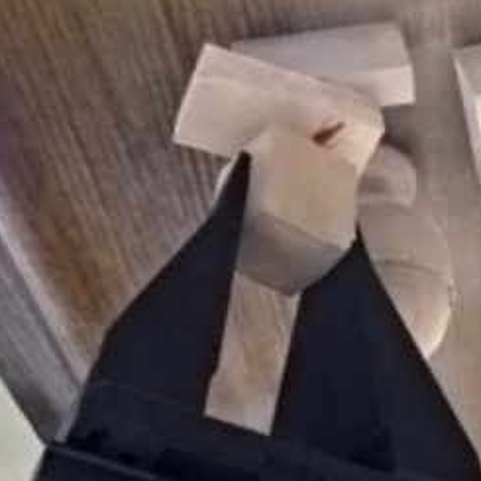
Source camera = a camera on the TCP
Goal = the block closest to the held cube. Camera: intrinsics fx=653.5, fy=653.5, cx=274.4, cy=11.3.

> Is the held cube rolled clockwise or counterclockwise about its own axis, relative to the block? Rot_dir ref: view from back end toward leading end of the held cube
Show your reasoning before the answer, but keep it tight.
Across its leading end, its midline runs from [244, 144] to [328, 189]
Matched to the block, that would run from [240, 150] to [333, 184]
So it's rolled about 12° clockwise
So: clockwise

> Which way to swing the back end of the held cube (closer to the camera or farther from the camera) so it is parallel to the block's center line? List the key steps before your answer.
If it were straight, the held cube would be seen about 42° from end-on
It's seen about 49° from end-on
Its back end leans 49 - 42 = 7° farther from the camera, so its leading end points closer to the camera
So: closer

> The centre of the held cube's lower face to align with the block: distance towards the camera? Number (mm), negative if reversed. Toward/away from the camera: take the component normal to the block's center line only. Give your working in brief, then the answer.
Leading end at [287, 167], block at [279, 136]
Gap along the axis ≈ 8.5 mm
Pushed straight on, it lands at [286, 148]
Its miss has a component of 12.6 px farther from the camera
Scale that way ≈ 2.52 px/mm
Offset = 12.6 / 2.52 = 5.0 mm
So: +5.0

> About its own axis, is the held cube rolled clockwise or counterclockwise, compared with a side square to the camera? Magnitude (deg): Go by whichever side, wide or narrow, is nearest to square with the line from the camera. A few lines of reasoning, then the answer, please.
Across its leading end, its midline runs from [244, 144] to [328, 189]
Square to the camera, that would run from [237, 159] to [337, 175]
So it's rolled about 28° clockwise
So: clockwise, 28°

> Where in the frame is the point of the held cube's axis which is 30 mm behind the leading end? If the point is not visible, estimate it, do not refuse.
[274, 254]

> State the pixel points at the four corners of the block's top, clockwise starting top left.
[200, 69], [389, 129], [350, 195], [171, 142]

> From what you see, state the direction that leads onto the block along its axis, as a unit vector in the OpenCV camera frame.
[0.01, -0.48, 0.88]

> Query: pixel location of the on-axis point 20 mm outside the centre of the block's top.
[279, 182]

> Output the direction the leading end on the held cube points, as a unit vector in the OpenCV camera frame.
[0.13, -0.57, 0.81]

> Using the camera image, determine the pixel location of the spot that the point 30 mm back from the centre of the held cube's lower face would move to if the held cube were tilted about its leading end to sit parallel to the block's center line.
[288, 247]
